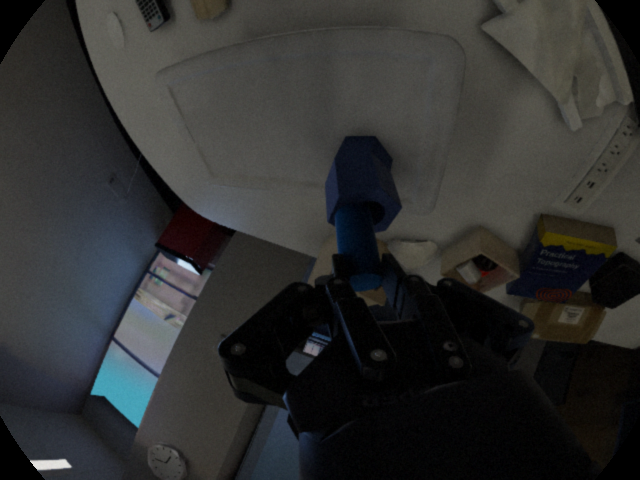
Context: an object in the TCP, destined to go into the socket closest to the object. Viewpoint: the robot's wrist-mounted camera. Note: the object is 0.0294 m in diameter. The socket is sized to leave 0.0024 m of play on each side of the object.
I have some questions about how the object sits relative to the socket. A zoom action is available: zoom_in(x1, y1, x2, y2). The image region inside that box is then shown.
zoom_in(300, 190, 440, 330)
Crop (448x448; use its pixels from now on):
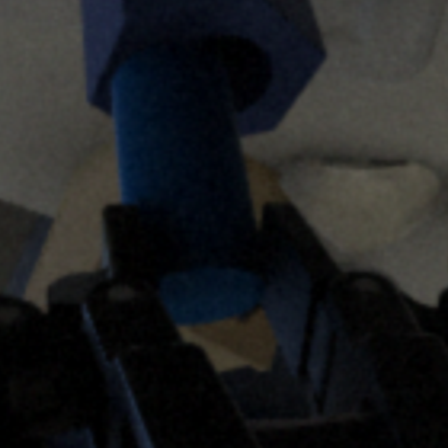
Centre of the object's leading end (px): [169, 82]
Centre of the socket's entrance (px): [207, 80]
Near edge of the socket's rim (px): [201, 35]
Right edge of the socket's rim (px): [273, 70]
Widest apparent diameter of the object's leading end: 117 px
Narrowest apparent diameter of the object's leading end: 74 px
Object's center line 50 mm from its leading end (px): [194, 261]
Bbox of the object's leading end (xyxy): [110, 42, 226, 118]
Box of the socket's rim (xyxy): [140, 33, 272, 121]
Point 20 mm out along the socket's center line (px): [218, 143]
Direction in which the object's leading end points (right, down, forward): [-0.04, -0.82, 0.56]
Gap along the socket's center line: 1.8 mm
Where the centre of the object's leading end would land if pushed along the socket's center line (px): [168, 77]
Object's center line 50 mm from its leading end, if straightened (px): [192, 259]
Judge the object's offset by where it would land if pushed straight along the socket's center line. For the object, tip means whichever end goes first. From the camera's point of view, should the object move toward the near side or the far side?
Toward the far side.
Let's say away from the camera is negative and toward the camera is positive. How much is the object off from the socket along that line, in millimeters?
+3.8 mm
